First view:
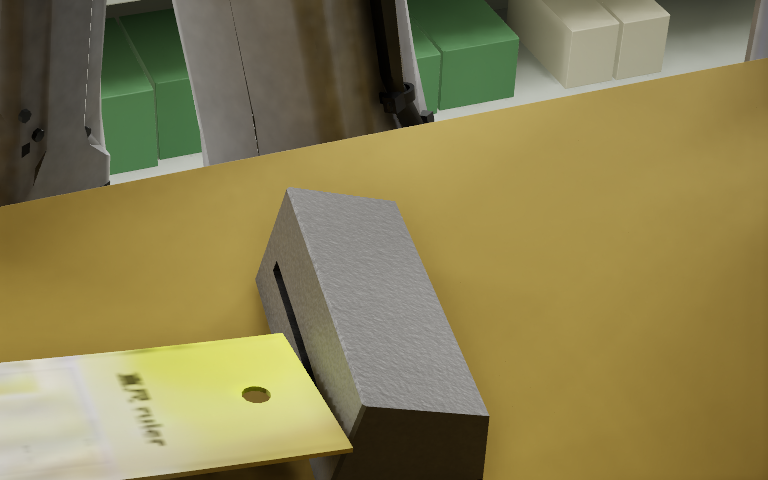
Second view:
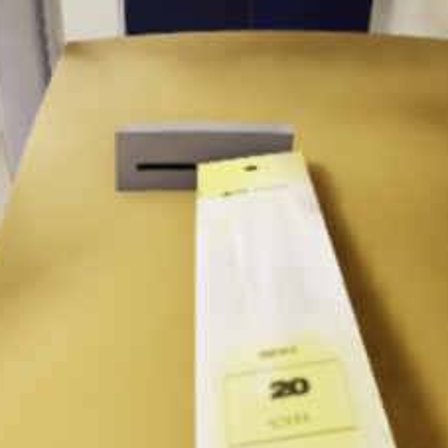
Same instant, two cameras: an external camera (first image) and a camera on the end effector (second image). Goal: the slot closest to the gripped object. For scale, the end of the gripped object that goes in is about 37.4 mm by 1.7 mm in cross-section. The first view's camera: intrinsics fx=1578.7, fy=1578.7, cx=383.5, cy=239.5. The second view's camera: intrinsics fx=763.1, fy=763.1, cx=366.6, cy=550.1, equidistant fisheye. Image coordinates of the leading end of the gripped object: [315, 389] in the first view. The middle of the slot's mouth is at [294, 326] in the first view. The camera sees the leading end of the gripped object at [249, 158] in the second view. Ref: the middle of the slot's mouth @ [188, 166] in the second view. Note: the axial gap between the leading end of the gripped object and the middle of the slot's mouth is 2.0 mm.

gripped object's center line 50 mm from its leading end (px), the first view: [32, 418]
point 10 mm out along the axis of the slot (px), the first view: [244, 321]
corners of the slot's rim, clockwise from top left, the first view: [276, 259], [318, 388], [313, 400], [272, 270]
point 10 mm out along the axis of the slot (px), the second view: [184, 172]
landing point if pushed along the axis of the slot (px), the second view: [249, 157]
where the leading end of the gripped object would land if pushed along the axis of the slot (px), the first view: [326, 390]
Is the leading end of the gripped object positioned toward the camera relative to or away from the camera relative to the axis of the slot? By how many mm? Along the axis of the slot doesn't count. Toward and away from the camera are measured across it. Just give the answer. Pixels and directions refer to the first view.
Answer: toward, 19.7 mm
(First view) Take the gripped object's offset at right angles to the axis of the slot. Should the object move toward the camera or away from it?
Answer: away
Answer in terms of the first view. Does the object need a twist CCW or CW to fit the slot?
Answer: It needs a 9° twist CW.
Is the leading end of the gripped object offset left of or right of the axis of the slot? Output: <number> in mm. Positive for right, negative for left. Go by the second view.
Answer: 22.6
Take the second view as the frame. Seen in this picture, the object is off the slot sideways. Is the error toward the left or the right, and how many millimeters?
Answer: Toward the right, 22.6 mm
